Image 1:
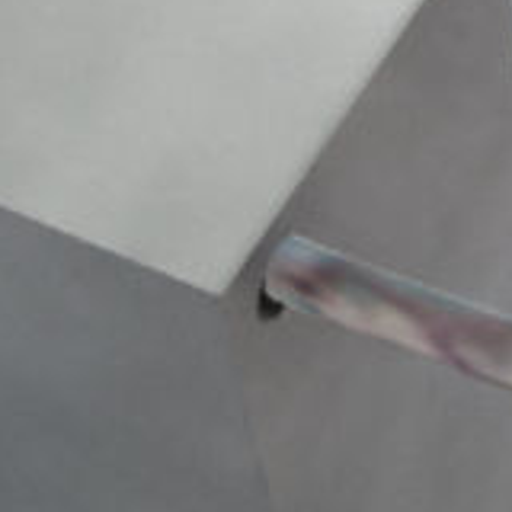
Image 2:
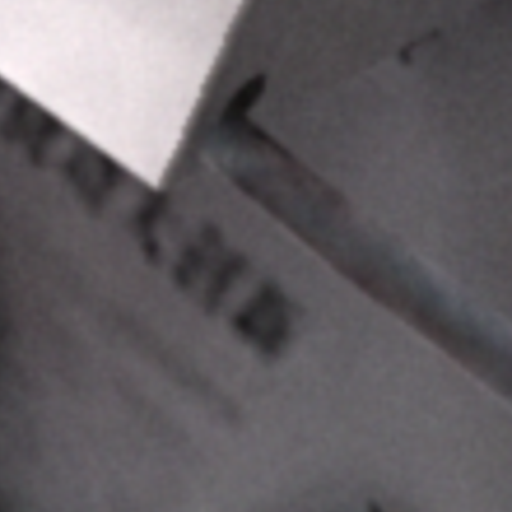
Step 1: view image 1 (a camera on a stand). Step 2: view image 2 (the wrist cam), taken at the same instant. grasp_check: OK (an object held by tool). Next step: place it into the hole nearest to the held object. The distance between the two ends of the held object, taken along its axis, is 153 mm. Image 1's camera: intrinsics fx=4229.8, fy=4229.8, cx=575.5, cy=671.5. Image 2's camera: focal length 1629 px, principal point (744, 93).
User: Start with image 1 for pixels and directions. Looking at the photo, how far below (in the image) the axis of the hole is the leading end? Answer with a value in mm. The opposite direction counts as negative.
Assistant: -1.3
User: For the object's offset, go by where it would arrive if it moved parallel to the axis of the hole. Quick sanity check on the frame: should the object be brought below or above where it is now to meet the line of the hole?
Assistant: Below
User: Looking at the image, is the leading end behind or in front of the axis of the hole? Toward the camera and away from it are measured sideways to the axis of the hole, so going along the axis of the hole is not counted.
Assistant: In front
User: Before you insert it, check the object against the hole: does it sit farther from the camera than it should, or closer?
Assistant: Closer
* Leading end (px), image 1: (281, 266)
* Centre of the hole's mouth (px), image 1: (278, 284)
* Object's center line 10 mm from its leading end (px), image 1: (402, 311)
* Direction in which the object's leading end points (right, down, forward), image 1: [-0.87, -0.34, 0.34]
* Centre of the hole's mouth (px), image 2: (242, 102)
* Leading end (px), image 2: (222, 136)
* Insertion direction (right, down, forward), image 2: [-0.82, -0.57, 0.08]
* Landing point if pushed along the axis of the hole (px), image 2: (209, 126)
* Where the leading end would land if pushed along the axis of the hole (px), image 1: (265, 260)
